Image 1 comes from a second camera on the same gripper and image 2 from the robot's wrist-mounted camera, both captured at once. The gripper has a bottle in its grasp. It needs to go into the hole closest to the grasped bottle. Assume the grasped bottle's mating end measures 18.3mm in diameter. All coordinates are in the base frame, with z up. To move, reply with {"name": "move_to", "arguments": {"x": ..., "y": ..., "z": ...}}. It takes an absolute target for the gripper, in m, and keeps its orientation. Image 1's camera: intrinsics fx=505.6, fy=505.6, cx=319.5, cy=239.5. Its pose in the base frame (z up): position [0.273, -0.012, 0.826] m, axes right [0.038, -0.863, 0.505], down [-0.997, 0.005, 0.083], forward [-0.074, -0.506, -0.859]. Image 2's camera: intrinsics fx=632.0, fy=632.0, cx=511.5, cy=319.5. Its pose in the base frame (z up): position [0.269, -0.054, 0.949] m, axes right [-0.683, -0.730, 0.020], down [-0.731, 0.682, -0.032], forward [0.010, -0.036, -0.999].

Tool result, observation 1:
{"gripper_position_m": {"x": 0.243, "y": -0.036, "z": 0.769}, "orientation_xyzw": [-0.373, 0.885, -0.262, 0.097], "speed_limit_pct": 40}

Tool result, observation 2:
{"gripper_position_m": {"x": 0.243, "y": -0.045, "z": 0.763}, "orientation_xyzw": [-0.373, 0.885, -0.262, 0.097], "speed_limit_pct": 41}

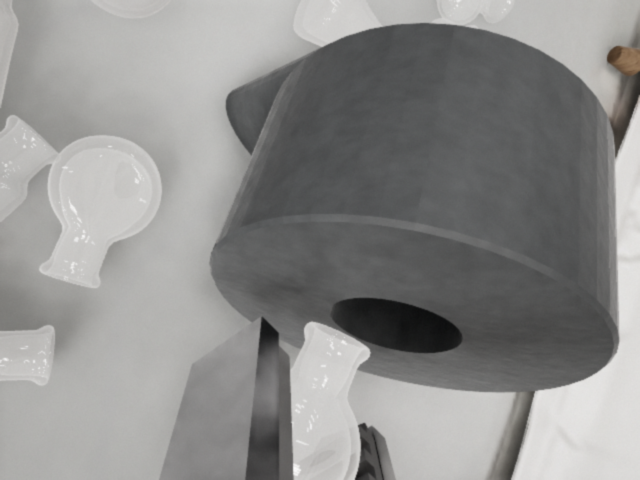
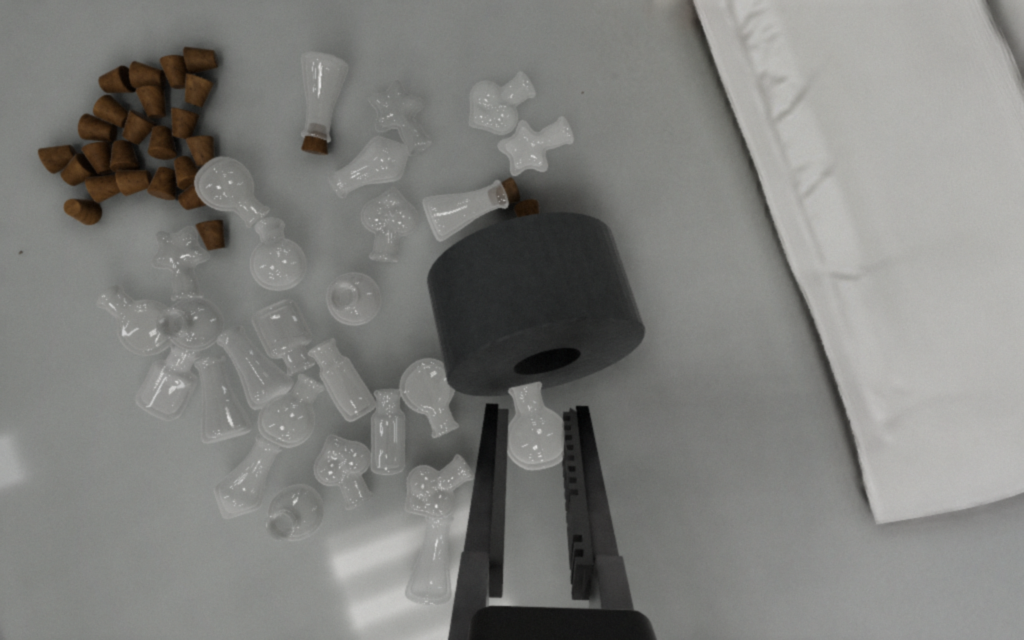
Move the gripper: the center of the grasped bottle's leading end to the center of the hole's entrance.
{"name": "move_to", "arguments": {"x": 0.243, "y": -0.054, "z": 0.764}}
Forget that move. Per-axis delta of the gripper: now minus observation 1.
{"x": 0.000, "y": -0.009, "z": -0.006}
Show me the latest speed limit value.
41%
